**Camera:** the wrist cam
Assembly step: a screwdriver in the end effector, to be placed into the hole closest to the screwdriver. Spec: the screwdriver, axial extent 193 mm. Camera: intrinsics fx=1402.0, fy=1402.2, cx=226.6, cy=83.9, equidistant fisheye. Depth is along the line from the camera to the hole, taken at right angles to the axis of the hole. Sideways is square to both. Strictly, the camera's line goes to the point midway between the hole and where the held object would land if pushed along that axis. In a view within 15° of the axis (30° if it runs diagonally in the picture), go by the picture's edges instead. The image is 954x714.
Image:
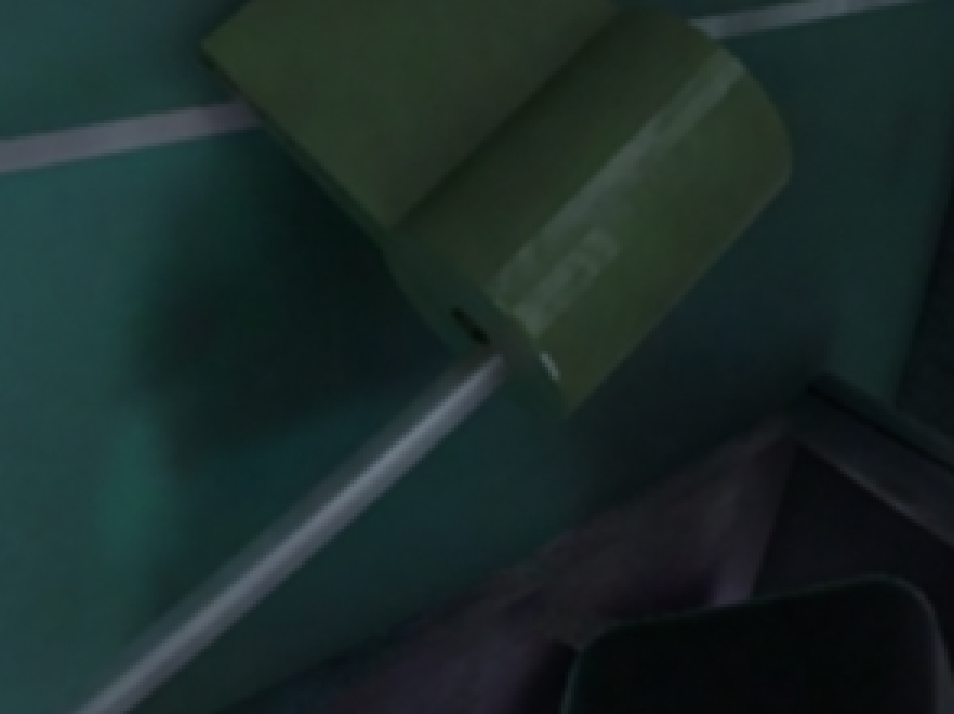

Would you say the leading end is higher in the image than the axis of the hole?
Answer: no
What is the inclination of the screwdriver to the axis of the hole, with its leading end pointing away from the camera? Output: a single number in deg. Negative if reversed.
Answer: 11
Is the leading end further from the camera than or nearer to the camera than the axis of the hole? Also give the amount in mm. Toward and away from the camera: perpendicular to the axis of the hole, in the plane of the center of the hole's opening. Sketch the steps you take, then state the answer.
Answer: Leading end at (494, 358), hole at (471, 328)
Gap along the axis ≈ 1.0 mm
Pushed straight in, it lands at (499, 353)
Its miss has a component of 3.4 px nearer to the camera
Scale that way ≈ 2.09 px/mm
Offset = 3.4 / 2.09 = 1.6 mm
Final answer: nearer, 1.6 mm
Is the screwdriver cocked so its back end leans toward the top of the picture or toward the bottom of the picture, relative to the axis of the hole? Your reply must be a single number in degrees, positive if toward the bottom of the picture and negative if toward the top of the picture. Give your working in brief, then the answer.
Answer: Leading end at (494, 358)
50 mm back along its center line: (172, 643)
If it were straight, that would be at (177, 652)
The difference has a component of 11.0 px toward the top of the picture
At about 9.07 px/mm, that's 11.0 / 9.07 = 1.2 mm
Its back end leans asin(1.2 / 50) = 1° that way, so its leading end points toward the bottom of the picture
Final answer: -1
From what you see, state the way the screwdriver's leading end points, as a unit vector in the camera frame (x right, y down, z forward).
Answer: [0.74, -0.54, 0.40]
